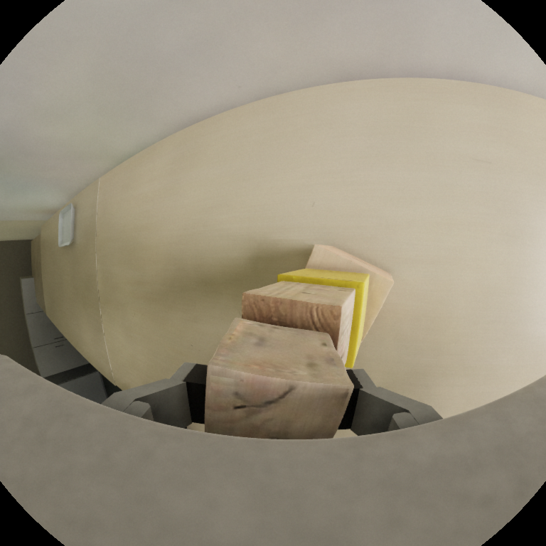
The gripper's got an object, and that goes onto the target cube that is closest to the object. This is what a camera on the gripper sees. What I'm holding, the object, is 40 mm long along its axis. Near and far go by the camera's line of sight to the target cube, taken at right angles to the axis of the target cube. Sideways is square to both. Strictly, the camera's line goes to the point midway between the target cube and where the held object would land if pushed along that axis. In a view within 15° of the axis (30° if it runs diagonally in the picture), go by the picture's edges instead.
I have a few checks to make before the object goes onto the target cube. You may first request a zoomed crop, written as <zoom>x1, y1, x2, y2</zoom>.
<zoom>150, 230, 400, 480</zoom>
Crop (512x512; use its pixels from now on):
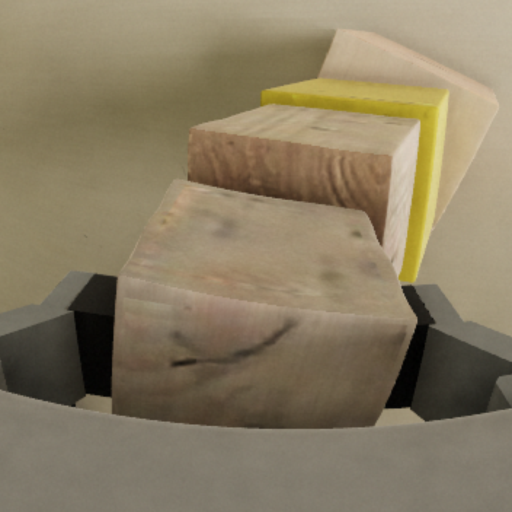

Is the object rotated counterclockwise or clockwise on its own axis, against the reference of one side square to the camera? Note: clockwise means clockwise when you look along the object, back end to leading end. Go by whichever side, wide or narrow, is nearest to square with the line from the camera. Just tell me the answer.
clockwise

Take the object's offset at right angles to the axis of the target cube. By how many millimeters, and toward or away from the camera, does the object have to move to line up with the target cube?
3 mm toward the camera.

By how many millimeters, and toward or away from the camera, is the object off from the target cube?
3 mm away from the camera.

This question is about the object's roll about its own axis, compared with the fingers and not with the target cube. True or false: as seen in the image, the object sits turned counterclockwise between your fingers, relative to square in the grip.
False

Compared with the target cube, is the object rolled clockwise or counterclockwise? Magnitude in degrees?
clockwise, 8°

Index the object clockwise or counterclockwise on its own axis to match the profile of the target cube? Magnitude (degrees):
counterclockwise, 8°

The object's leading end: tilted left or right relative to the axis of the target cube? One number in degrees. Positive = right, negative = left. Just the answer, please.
-20

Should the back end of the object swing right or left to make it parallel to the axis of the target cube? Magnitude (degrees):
left, 20°

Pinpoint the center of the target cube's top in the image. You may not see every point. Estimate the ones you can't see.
(276, 243)

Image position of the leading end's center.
(254, 279)

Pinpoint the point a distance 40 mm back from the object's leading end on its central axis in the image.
(246, 411)

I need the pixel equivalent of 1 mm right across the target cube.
4.3

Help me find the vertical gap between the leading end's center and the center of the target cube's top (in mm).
12 mm

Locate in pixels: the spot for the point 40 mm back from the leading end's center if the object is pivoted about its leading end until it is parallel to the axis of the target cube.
(138, 381)

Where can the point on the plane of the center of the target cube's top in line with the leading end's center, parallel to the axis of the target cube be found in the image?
(276, 258)

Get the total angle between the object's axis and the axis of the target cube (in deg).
24°
